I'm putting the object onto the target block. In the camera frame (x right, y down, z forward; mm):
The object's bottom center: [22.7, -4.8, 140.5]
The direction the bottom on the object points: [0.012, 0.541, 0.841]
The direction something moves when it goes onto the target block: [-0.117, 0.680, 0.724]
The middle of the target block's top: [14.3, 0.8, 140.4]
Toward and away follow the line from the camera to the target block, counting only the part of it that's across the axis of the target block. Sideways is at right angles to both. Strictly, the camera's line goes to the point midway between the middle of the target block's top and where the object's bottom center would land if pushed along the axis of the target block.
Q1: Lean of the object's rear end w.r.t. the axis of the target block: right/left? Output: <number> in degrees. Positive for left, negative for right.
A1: 4
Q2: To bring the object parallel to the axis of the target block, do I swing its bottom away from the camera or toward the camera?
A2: Toward
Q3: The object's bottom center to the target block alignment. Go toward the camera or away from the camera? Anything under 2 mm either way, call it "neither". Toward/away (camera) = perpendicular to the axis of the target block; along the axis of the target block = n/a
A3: Toward
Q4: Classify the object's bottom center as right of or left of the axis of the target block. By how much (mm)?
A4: Right, 6.3 mm
